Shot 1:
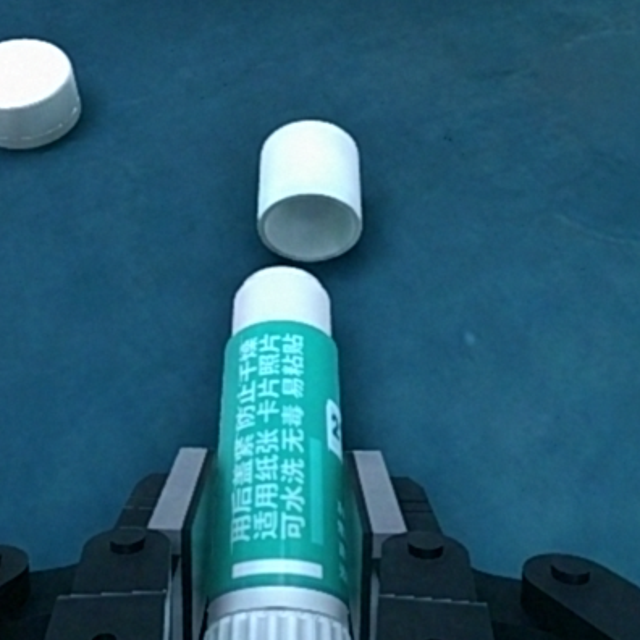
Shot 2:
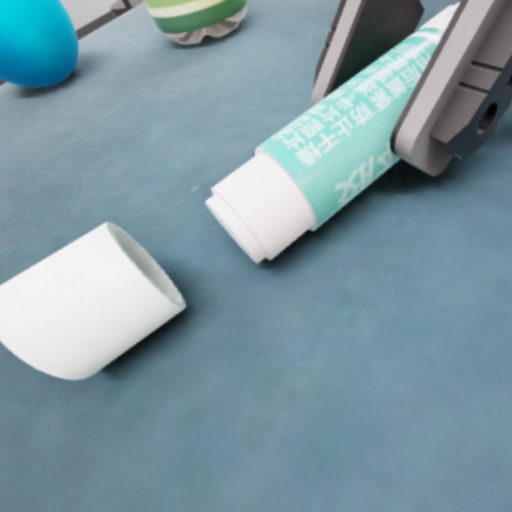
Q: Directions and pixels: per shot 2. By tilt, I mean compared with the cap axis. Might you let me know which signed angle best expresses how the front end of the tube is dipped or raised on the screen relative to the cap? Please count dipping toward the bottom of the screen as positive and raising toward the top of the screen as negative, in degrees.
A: +4°
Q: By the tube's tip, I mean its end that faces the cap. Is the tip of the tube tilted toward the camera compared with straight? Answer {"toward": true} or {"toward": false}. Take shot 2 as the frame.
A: {"toward": false}
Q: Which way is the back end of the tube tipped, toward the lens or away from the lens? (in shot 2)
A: Toward the lens
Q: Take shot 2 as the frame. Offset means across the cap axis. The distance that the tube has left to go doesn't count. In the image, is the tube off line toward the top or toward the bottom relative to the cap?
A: Toward the bottom
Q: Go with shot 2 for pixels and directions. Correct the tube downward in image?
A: No
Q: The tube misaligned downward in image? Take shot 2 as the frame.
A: Yes
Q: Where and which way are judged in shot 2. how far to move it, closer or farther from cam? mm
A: farther, 4.6 mm
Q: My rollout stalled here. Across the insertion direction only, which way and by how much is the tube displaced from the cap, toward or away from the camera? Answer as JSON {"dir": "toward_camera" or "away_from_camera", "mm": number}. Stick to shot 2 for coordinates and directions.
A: {"dir": "toward_camera", "mm": 4.6}
